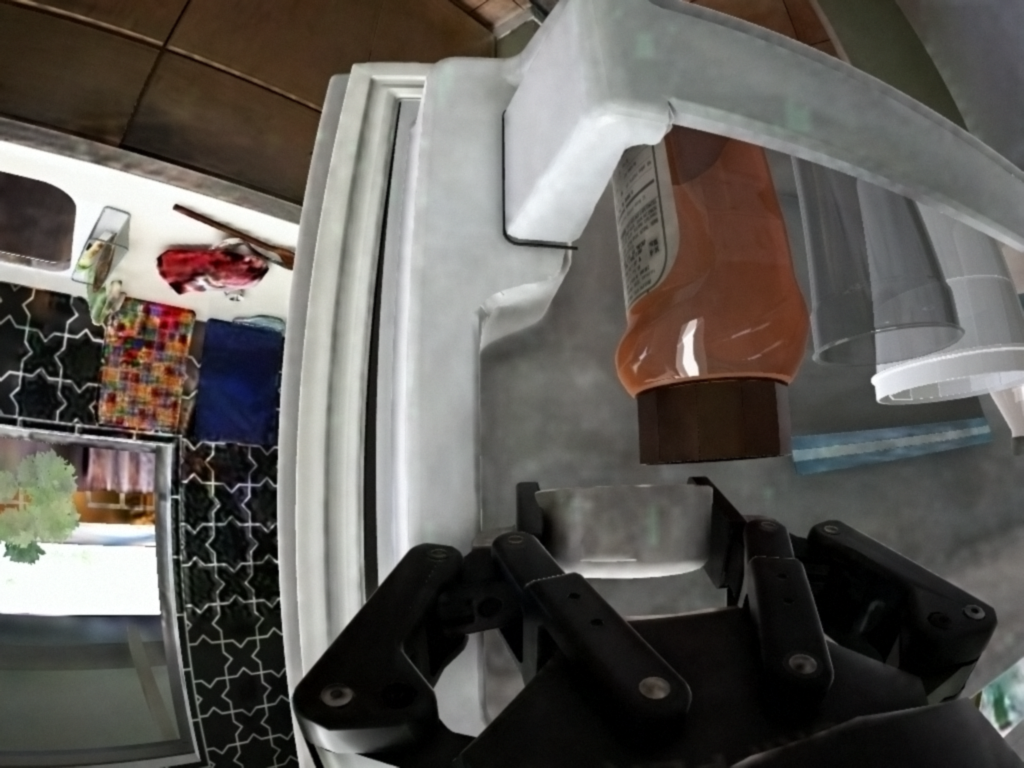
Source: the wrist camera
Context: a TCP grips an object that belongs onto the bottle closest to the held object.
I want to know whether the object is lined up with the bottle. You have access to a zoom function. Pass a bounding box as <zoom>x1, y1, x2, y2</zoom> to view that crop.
<zoom>410, 170, 960, 720</zoom>
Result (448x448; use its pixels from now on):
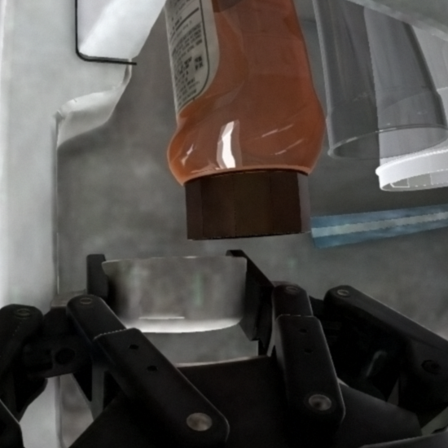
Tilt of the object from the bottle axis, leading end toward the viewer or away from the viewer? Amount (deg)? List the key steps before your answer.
If it were straight, the object would be seen about 92° from end-on
It's seen about 87° from end-on
Its back end leans 92 - 87 = 5° toward the viewer, so its leading end points away from the viewer
Final answer: away, 5°
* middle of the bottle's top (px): [248, 237]
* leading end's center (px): [174, 261]
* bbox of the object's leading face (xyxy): [101, 255, 246, 265]
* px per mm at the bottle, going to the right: 2.6
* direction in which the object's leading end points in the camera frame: [0.01, -0.96, 0.27]
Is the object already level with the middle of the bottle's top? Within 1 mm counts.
no
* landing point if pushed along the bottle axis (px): [173, 241]
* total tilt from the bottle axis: 6°
